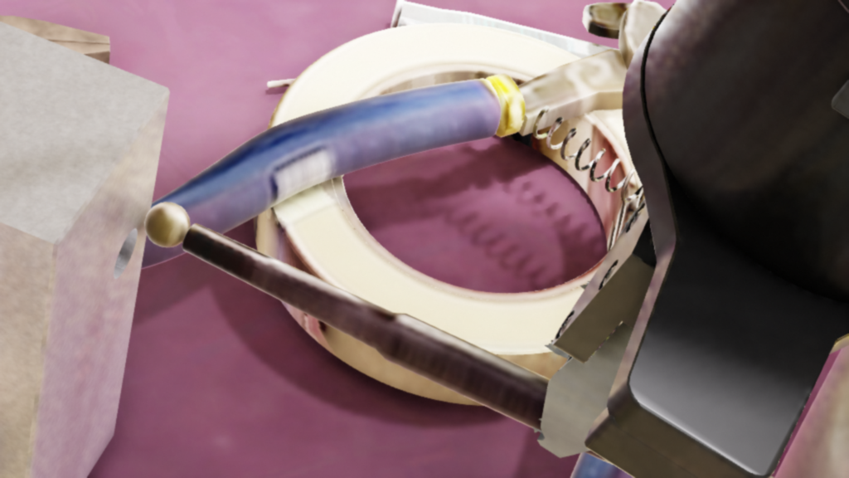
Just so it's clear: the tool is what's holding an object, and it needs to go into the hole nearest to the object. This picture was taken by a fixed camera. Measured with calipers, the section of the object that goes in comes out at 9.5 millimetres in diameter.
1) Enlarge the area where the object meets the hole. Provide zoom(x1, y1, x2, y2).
zoom(40, 110, 300, 370)
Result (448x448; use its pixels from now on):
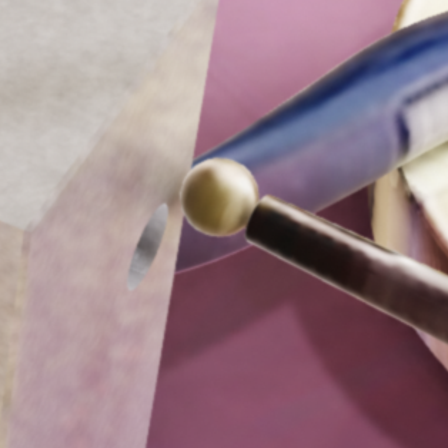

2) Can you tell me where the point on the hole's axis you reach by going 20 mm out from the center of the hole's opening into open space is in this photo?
(299, 308)

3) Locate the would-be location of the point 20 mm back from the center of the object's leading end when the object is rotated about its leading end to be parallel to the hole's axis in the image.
(335, 241)

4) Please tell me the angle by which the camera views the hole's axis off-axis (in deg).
77

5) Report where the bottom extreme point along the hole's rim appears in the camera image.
(129, 290)

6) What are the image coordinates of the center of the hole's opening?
(147, 247)

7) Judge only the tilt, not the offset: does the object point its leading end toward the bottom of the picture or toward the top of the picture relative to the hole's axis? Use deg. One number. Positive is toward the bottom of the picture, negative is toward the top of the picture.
-3

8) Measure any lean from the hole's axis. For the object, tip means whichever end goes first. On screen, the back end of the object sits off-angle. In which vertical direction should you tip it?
Up

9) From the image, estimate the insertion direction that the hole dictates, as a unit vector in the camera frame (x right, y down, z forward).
[-0.92, -0.37, 0.11]

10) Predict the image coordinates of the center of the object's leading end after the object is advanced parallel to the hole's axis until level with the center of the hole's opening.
(184, 180)

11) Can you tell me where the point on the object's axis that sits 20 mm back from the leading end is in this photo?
(330, 250)

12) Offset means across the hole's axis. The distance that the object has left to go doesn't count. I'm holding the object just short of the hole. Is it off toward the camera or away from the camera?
It's off away from the camera.

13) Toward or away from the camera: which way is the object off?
Away from the camera

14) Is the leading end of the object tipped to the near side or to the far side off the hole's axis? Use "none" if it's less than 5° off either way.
none

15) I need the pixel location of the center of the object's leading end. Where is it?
(185, 180)

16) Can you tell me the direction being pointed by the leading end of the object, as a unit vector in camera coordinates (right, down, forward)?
[-0.90, -0.42, 0.13]
